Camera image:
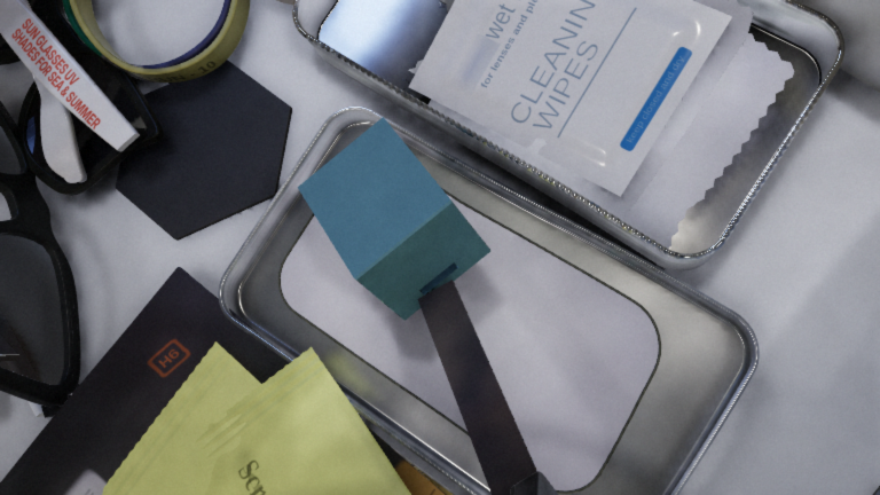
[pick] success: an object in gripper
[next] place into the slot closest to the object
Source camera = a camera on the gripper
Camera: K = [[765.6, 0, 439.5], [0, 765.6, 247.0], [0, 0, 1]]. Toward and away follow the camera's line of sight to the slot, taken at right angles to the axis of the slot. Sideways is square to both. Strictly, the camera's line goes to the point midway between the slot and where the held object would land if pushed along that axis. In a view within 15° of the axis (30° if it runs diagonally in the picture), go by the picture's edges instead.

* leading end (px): (435, 290)
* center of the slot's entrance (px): (438, 278)
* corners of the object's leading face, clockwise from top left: (416, 297), (452, 279), (454, 283), (419, 301)
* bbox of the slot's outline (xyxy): [419, 262, 458, 295]
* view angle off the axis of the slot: 54°
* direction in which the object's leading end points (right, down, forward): [-0.32, -0.71, 0.62]

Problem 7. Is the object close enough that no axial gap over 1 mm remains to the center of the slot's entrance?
yes
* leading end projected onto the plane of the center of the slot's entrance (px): (435, 289)

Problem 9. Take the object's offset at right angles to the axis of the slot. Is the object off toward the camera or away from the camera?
away from the camera

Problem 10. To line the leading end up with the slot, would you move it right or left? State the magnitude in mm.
2.4 mm right

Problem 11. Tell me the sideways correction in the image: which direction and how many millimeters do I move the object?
Right, 2.4 mm

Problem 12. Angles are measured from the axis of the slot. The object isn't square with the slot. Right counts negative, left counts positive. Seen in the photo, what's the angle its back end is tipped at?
10°

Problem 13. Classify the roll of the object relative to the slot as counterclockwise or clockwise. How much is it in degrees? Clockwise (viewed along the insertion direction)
7° clockwise

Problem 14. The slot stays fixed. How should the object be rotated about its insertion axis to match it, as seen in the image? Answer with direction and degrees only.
counterclockwise 7 degrees
